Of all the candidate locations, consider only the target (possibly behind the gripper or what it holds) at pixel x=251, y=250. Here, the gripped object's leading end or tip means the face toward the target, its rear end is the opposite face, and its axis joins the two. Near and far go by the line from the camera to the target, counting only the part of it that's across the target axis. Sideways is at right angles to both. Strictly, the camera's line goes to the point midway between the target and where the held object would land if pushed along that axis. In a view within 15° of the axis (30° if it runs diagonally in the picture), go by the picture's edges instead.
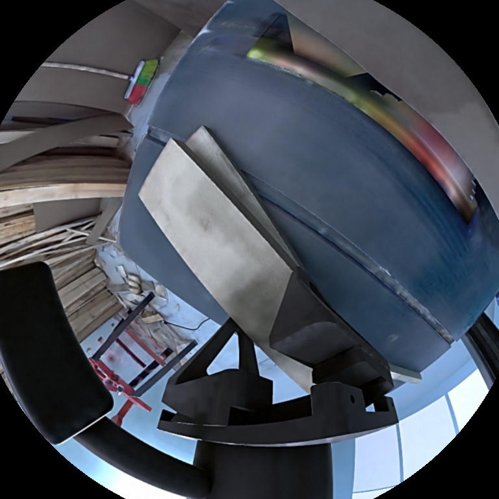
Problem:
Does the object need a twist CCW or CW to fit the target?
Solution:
It needs a 12° twist CW.

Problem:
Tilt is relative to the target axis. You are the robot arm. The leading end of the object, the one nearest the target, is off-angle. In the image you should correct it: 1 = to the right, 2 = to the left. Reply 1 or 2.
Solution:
2

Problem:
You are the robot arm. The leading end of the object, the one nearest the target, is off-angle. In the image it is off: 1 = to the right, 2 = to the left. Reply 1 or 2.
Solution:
1

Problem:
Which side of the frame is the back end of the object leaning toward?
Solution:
Left

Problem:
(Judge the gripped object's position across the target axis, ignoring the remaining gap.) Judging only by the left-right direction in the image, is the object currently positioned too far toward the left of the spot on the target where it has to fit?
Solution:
No

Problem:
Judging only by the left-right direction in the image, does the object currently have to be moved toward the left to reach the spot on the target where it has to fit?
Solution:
Yes

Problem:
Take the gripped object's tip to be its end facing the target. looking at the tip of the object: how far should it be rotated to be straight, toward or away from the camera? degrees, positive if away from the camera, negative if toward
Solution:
-4°

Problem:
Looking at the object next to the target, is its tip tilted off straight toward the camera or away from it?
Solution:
Its tip is tilted off away from the camera.
